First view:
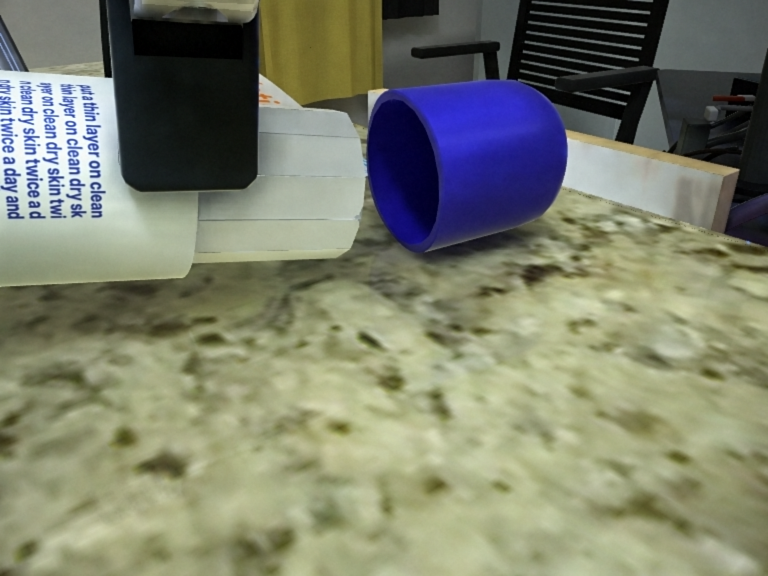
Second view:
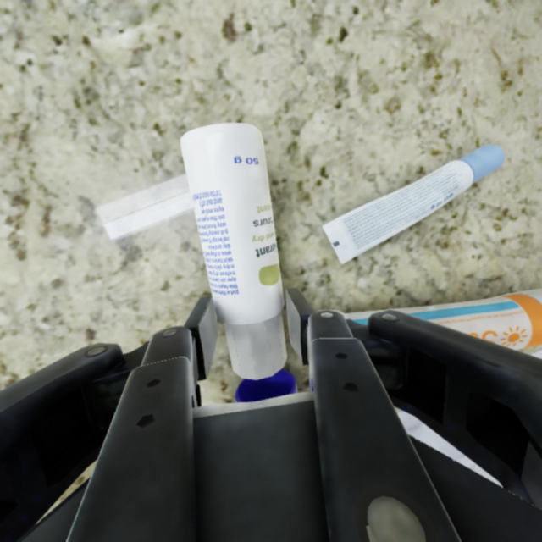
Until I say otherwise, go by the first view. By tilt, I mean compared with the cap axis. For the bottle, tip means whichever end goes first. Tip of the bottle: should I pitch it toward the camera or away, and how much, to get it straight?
Toward, 2.1°

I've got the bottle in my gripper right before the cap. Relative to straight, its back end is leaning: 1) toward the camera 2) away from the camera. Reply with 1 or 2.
1

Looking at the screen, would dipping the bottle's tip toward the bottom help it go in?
No

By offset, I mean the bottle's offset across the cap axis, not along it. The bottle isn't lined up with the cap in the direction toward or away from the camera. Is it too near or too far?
Too near

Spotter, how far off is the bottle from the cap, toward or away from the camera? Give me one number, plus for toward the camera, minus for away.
+0.9 mm

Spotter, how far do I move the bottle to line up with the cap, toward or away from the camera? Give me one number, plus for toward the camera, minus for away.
-0.9 mm
